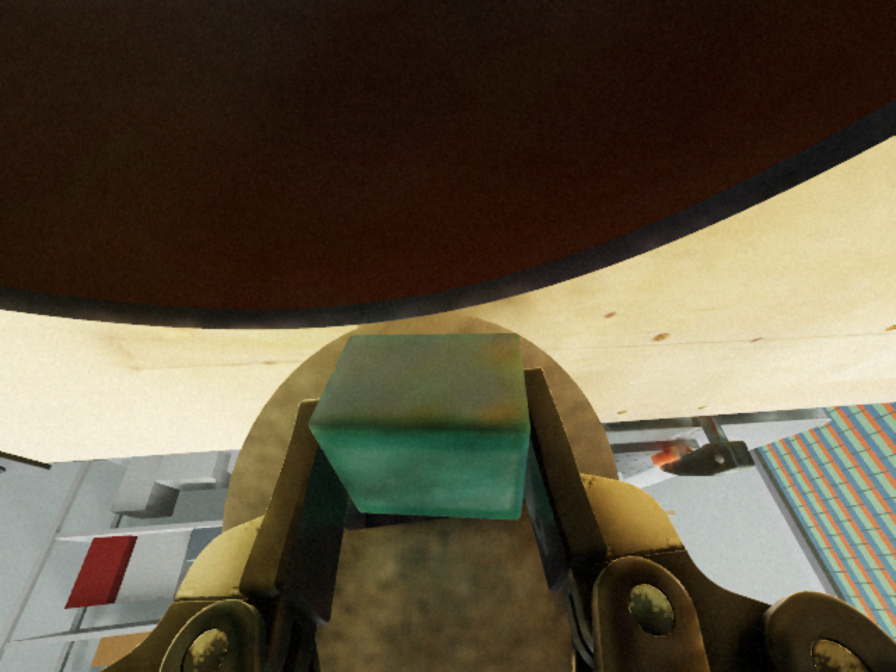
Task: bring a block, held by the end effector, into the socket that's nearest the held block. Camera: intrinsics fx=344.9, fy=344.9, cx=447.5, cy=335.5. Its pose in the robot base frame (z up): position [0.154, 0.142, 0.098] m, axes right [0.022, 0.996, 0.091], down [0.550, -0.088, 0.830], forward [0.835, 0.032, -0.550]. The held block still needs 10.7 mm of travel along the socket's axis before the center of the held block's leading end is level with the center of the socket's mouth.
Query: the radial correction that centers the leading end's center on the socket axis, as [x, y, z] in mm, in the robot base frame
[0.2, -7.1, -4.0]
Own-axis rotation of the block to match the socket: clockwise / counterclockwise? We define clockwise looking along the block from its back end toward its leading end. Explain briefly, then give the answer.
Across its leading end, its midline runs from x=370, y=465 to x=517, y=470
Matched to the socket, that would run from x=368, y=477 to x=515, y=459
So it's rolled about 10° clockwise
Final answer: Counterclockwise
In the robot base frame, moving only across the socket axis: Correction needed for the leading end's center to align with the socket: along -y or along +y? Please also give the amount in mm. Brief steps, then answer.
Move right ≈ -7.4 mm, along [-0.03, 1.00, 0.09]
Move toward the bottom of the picture ≈ -3.3 mm, along [0.00, -0.09, 1.00]
y: -7.4 × 1.0 + -3.3 × -0.09 = -7.1 mm
Final answer: 7.1 mm -y
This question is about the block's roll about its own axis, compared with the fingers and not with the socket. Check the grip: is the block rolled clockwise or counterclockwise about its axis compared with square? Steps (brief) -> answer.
Across its leading end, its midline runs from x=370, y=465 to x=517, y=470
Square in the fingers, that would run from x=368, y=476 to x=515, y=460
So it's rolled about 9° clockwise
Final answer: Clockwise
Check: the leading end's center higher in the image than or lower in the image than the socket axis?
Lower
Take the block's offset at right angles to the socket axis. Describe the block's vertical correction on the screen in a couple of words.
Move it up
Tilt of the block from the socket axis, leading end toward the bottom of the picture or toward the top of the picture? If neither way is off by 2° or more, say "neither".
Down
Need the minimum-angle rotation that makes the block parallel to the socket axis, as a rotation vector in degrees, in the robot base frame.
[0, 17, 0]
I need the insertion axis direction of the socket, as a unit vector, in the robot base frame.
[1.00, 0.03, 0.00]
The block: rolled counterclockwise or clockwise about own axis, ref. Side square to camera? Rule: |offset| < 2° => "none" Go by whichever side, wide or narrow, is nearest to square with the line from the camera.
Clockwise
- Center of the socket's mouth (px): x=420, y=465
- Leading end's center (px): x=442, y=468
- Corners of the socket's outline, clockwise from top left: x=349, y=425, x=484, y=409, x=502, y=511, x=344, y=531
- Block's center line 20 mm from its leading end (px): x=434, y=423
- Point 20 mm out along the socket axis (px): x=410, y=446
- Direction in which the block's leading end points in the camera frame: [0.08, 0.76, 0.64]
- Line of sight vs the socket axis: 15°
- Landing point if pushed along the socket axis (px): x=444, y=476
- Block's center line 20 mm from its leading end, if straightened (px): x=436, y=447
